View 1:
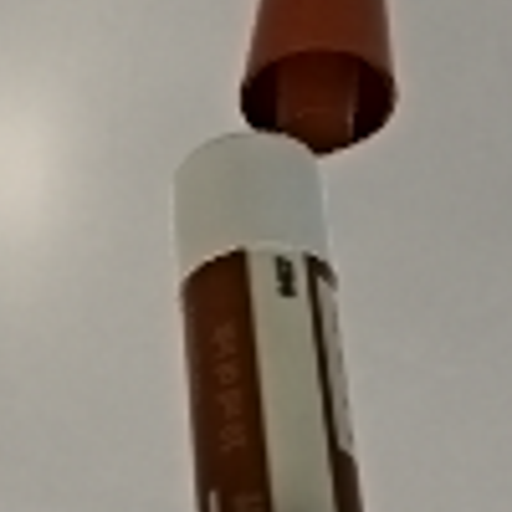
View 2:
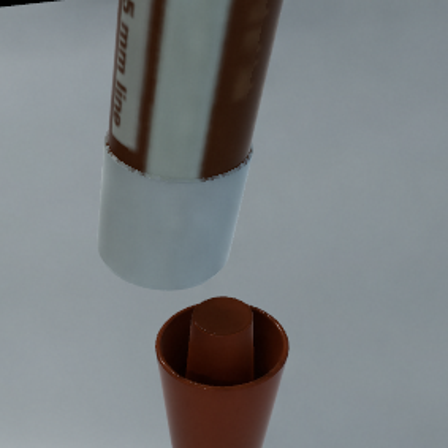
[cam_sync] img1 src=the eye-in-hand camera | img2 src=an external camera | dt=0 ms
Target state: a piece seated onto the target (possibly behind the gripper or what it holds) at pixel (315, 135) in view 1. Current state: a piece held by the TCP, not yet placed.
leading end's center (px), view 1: (244, 178)
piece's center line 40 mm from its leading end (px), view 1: (274, 470)
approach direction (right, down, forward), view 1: [0.16, -0.86, 0.48]
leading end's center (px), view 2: (161, 251)
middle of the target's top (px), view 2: (222, 314)
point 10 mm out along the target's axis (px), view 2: (224, 259)
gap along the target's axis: 10.0 mm
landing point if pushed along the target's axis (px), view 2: (163, 306)
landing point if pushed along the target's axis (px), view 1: (249, 115)
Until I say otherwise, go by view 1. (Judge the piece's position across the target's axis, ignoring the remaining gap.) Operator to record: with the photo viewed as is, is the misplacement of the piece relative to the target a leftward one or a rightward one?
Leftward
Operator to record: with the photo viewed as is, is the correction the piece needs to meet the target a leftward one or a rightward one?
Rightward
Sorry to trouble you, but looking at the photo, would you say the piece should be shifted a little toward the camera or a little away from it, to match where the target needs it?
away
